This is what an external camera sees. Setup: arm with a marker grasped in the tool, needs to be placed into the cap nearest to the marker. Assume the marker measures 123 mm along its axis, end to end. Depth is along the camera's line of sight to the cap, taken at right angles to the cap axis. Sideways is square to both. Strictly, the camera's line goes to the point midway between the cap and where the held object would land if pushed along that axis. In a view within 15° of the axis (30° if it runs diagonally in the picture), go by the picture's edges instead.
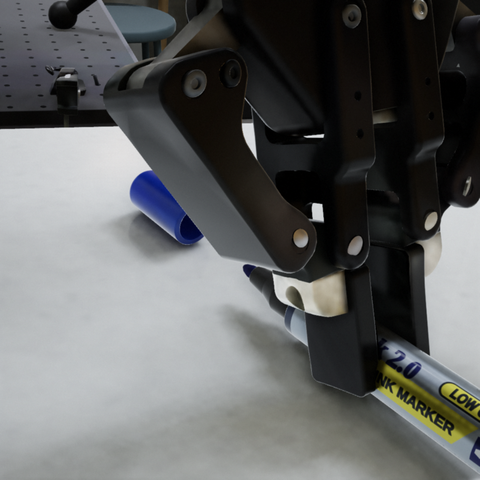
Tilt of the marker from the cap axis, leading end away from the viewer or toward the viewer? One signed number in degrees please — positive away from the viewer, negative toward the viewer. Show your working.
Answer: If it were straight, the marker would be seen about 51° from end-on
It's seen about 50° from end-on
Its rear end leans 51 - 50 = 1° toward the viewer, so its leading end points away from the viewer
So: 1

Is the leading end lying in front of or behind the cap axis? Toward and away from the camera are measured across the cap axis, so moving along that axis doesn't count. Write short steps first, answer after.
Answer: Leading end at (244, 266), cap at (194, 224)
Gap along the axis ≈ 33.9 mm
Pushed straight in, it lands at (187, 223)
Its miss has a component of 5.8 px toward the viewer
Scale that way ≈ 1.84 px/mm
Offset = 5.8 / 1.84 = 3.2 mm
So: in front

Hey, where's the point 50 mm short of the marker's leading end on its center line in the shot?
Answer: (348, 338)

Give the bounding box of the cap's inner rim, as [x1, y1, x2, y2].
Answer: [179, 207, 208, 240]

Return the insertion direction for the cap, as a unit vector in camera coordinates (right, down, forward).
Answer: [-0.62, -0.44, 0.64]

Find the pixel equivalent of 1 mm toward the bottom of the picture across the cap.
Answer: 2.6

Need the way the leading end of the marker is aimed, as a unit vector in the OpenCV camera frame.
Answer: [-0.62, -0.41, 0.66]

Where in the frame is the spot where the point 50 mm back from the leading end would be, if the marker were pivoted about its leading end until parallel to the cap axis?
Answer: (347, 343)

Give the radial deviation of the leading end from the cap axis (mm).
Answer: 3.5 mm
